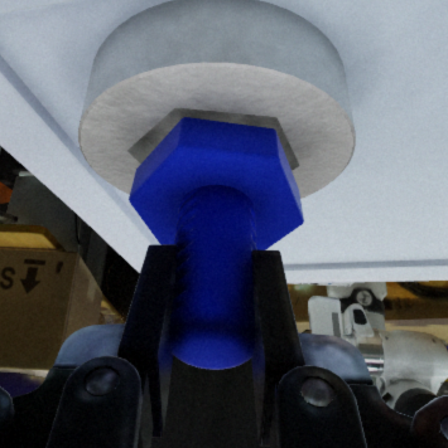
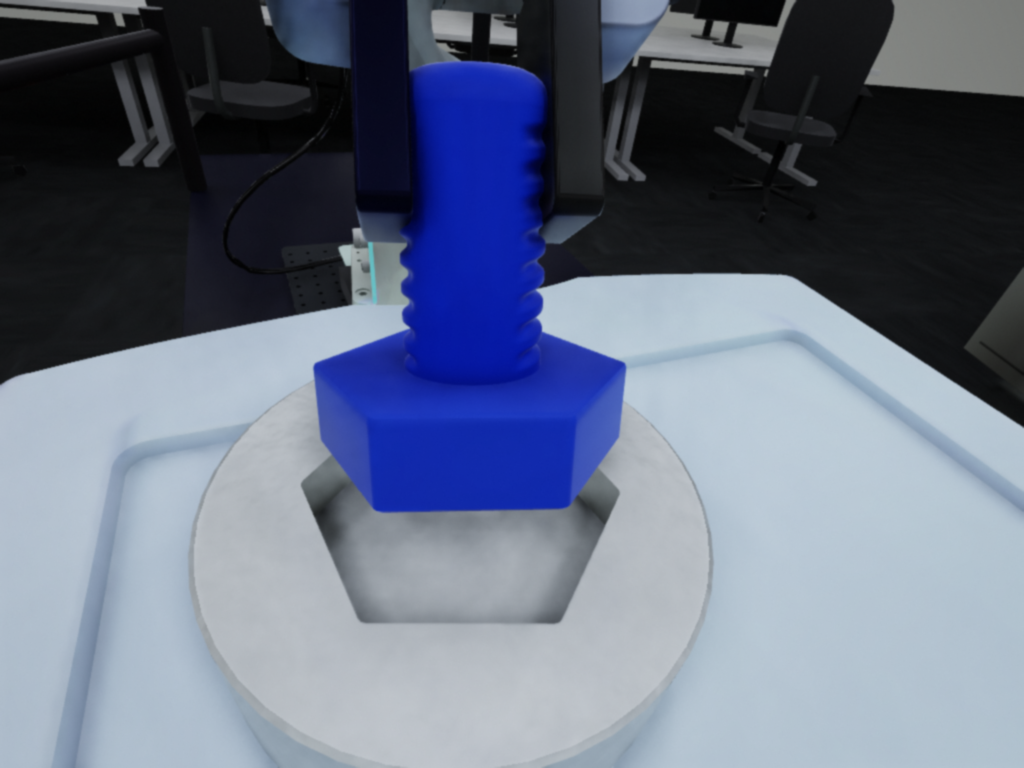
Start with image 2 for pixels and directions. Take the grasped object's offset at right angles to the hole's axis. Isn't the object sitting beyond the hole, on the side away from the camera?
Yes

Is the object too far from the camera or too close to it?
Too far from the camera, by 3 mm.

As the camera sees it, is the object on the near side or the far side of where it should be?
the far side

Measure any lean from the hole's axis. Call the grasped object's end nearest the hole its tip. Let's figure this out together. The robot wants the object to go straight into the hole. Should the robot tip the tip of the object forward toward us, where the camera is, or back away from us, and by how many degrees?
Back away from us, 18.4 degrees.

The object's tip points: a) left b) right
b

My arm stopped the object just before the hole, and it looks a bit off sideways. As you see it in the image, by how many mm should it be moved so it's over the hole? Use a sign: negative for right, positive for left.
+1 mm
